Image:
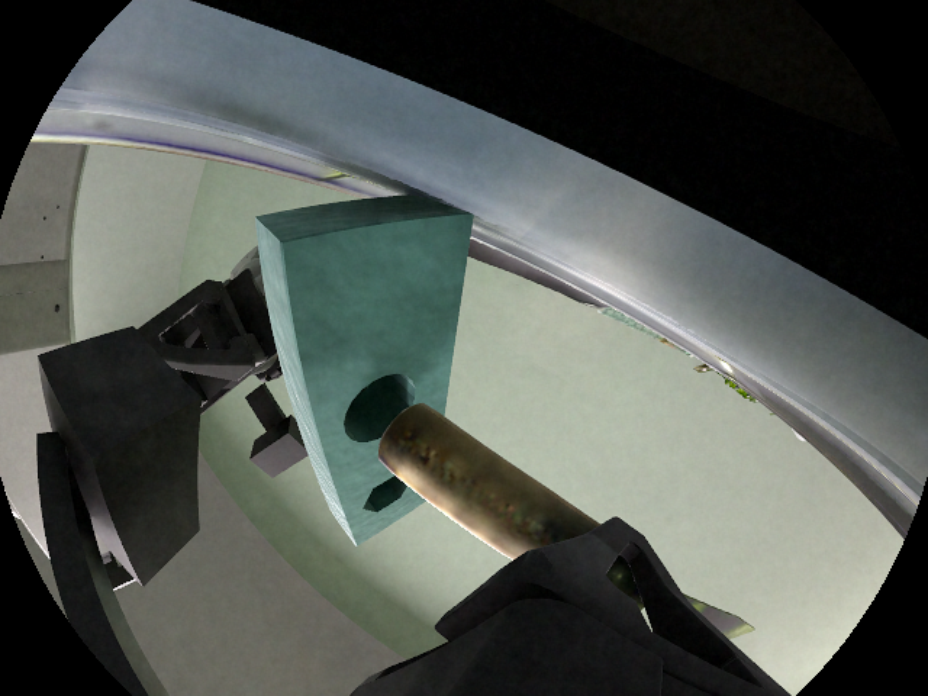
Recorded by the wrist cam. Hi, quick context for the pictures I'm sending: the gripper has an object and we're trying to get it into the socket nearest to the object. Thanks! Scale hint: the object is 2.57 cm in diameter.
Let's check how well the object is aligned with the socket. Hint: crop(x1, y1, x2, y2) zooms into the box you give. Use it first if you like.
crop(240, 320, 580, 660)
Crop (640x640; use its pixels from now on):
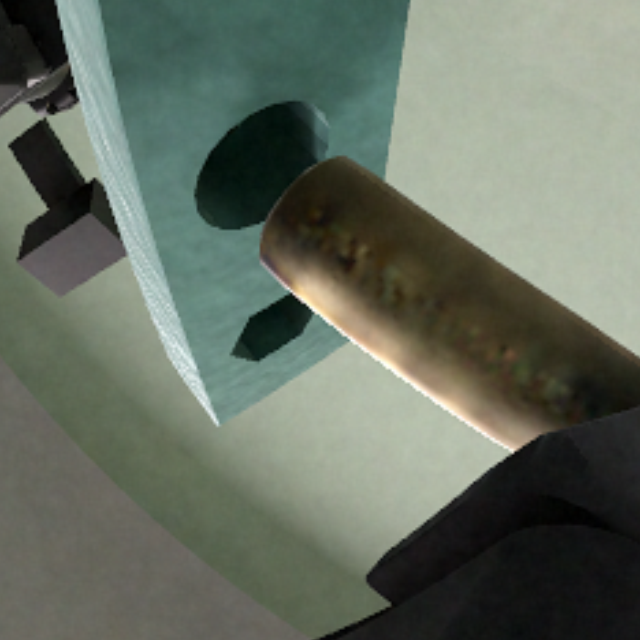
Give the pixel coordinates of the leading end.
[297, 204]
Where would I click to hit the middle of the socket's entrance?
[265, 168]
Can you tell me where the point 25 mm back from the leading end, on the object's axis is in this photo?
[408, 289]
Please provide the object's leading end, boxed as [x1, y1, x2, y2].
[253, 151, 339, 255]
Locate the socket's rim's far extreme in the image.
[294, 200]
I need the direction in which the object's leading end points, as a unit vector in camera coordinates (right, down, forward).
[-0.80, -0.52, 0.29]
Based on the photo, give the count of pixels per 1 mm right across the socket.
5.1
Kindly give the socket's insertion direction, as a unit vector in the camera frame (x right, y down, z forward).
[-0.69, -0.50, 0.53]
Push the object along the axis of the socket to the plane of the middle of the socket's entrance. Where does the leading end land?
[258, 162]
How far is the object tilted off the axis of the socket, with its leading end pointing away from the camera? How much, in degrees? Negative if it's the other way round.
-13.1
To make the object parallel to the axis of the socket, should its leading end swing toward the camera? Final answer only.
no
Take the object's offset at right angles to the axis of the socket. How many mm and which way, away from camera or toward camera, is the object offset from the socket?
3.1 mm toward the camera.
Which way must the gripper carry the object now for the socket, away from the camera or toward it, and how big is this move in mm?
Away from the camera, 3.1 mm.
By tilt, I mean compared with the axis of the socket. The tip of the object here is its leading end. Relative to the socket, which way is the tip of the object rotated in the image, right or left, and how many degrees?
Left, 7.8 degrees
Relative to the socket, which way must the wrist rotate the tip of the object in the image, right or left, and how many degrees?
Right, 7.8 degrees
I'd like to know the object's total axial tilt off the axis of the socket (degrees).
15.2
